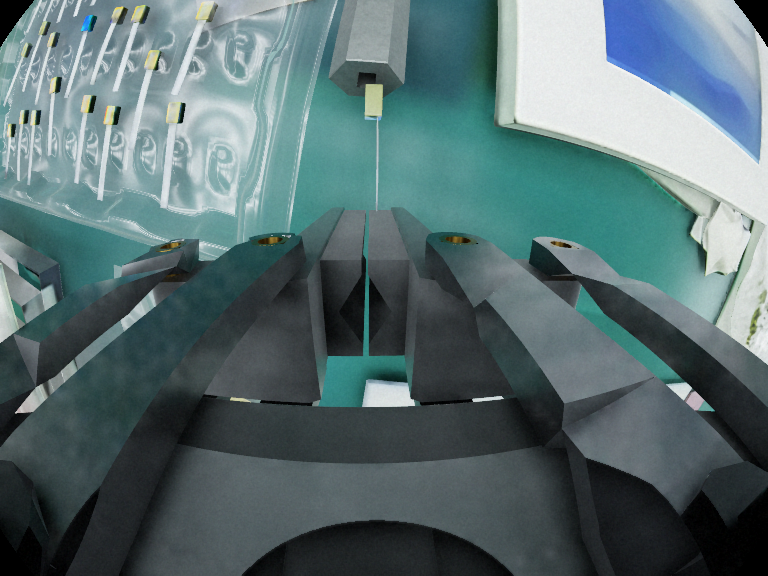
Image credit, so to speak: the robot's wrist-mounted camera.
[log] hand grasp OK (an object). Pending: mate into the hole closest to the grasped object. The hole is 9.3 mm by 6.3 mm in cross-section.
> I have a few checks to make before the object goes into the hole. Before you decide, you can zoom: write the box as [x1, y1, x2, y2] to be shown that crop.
[300, 60, 440, 200]
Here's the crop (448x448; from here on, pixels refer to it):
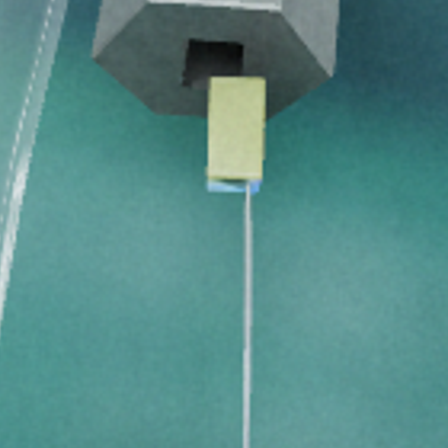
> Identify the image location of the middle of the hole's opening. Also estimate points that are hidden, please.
(211, 65)
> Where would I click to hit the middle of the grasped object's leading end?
(236, 85)
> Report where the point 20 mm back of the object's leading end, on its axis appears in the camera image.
(231, 264)
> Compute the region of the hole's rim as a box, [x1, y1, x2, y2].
[180, 38, 244, 91]
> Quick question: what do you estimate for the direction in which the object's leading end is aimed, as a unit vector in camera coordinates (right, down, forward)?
[0.03, -0.93, -0.36]
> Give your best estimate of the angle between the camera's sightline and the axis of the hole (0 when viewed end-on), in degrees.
54.8
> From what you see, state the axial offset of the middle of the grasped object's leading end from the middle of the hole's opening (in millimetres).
1.3
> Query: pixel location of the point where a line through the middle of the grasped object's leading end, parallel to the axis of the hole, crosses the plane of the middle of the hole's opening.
(237, 75)
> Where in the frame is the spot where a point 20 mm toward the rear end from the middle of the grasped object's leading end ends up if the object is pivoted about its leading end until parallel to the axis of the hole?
(218, 247)
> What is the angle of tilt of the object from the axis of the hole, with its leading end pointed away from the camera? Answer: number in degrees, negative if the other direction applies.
-18.6
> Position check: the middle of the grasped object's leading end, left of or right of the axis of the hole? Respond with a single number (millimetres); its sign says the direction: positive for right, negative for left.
2.8
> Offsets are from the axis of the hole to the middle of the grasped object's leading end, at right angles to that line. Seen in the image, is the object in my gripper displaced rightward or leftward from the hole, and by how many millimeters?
Rightward, 2.8 mm
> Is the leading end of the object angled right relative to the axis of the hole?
No
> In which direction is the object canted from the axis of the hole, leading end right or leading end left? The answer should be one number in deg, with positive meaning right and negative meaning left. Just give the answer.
-4.8
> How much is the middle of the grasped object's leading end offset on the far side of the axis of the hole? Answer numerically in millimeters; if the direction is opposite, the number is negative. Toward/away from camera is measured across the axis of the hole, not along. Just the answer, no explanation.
1.4
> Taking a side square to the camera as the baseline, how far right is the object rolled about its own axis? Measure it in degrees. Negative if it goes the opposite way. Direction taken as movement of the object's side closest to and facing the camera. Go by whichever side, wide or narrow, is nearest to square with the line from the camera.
1.4
